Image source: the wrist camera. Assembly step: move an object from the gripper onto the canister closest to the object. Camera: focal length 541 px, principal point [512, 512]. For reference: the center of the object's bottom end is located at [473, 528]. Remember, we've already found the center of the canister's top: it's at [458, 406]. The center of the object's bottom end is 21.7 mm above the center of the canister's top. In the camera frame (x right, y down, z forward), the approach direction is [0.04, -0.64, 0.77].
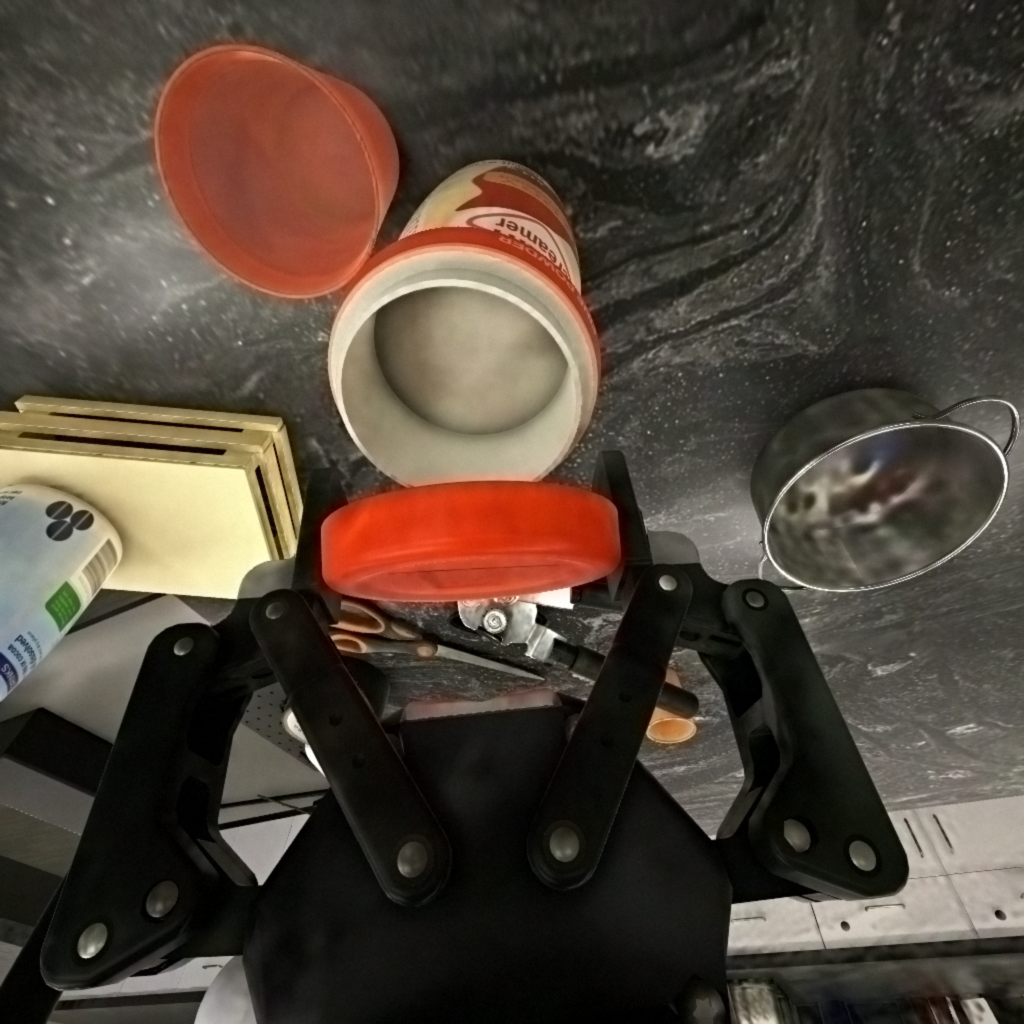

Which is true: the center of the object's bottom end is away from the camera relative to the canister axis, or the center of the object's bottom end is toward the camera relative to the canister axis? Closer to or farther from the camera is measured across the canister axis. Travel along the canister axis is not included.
away
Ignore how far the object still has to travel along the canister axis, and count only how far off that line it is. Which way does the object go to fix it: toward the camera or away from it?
Toward the camera, 21.7 mm.
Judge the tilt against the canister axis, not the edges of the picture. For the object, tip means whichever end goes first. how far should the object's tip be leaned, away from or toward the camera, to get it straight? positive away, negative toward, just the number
+33°
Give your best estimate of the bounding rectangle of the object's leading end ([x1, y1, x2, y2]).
[321, 479, 617, 557]
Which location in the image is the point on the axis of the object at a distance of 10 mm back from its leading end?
[475, 566]
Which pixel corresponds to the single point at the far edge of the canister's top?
[444, 500]
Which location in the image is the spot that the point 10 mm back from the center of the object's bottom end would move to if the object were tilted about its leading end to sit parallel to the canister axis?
[469, 555]
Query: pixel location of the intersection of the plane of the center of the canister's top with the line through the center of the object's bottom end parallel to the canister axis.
[480, 478]
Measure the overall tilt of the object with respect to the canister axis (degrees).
35 deg
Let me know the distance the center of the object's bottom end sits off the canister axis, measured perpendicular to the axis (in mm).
23.6 mm
